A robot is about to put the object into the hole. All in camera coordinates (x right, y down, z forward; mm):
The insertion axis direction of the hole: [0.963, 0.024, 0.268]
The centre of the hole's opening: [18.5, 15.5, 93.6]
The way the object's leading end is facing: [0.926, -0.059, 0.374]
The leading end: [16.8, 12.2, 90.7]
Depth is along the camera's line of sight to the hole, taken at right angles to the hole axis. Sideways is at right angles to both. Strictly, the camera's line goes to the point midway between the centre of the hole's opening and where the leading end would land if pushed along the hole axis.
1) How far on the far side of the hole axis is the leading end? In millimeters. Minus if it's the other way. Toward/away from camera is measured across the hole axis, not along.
-2.8
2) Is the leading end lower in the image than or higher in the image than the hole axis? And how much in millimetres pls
Higher, 2.8 mm
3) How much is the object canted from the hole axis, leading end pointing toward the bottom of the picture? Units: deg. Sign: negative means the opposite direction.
-6
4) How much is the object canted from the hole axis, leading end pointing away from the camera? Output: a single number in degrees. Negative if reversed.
6
